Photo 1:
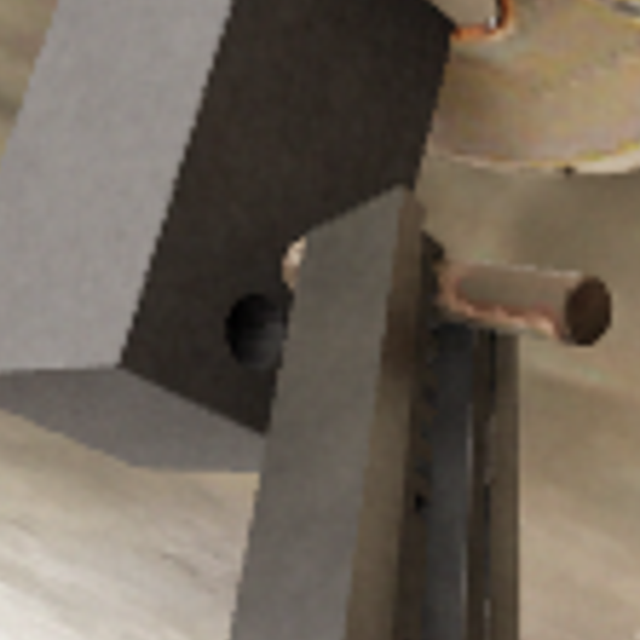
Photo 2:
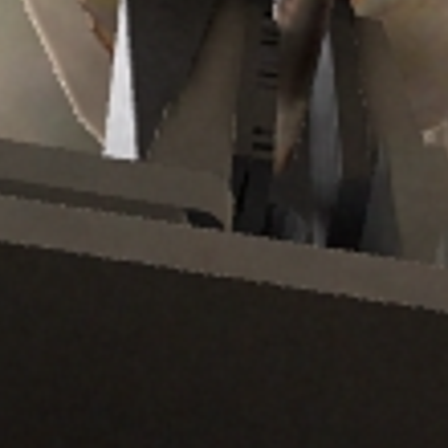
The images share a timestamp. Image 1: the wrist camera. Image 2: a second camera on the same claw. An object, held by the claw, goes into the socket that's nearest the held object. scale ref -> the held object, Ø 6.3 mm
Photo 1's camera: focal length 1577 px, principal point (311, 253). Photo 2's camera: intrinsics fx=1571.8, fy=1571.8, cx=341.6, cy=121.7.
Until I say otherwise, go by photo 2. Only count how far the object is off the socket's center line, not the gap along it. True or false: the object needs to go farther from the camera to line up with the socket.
False
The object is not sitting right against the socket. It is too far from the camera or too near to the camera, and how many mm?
Too far from the camera, by 7 mm.
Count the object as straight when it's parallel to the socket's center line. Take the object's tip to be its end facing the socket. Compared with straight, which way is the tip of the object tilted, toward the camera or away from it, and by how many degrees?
Away from the camera, 12°
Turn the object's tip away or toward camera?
toward
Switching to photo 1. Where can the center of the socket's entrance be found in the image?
(256, 332)
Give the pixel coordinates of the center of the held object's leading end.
(305, 266)
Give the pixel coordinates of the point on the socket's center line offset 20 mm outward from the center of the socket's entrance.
(382, 322)
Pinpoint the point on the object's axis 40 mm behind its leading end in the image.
(562, 307)
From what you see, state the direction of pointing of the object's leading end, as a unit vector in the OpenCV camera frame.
[-0.58, -0.08, 0.81]
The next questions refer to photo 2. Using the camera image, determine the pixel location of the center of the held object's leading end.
(270, 153)
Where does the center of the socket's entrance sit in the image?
(273, 227)
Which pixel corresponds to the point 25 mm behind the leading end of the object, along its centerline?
(299, 24)
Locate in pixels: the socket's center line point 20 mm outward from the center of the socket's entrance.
(299, 106)
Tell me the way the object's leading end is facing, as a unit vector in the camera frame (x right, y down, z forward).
[-0.17, 0.61, 0.78]
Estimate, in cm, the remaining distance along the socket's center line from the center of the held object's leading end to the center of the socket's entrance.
0.6 cm
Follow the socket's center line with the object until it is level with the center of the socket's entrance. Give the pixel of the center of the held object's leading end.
(263, 187)
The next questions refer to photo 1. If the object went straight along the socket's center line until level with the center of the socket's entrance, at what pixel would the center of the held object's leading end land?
(270, 270)
